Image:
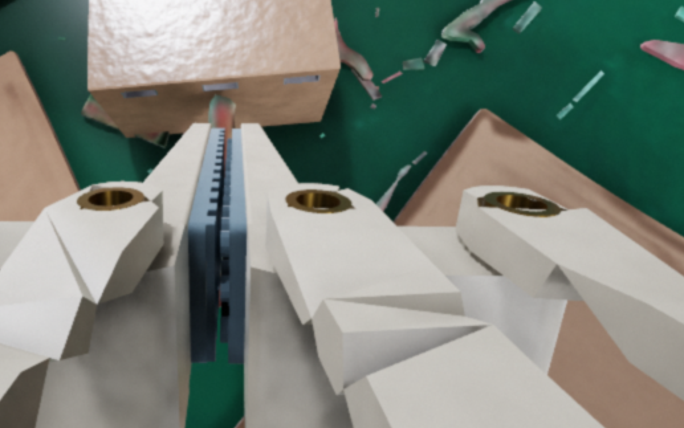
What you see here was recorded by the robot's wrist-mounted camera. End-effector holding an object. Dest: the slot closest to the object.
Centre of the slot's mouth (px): (220, 86)
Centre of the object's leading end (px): (220, 95)
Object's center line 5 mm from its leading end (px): (221, 114)
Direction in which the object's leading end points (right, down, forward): [-0.05, -0.97, 0.24]
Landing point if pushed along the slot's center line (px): (220, 90)
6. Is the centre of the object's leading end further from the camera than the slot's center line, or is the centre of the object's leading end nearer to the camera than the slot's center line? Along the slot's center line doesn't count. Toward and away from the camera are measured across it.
Further
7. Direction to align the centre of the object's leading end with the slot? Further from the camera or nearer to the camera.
Nearer
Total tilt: 2 degrees
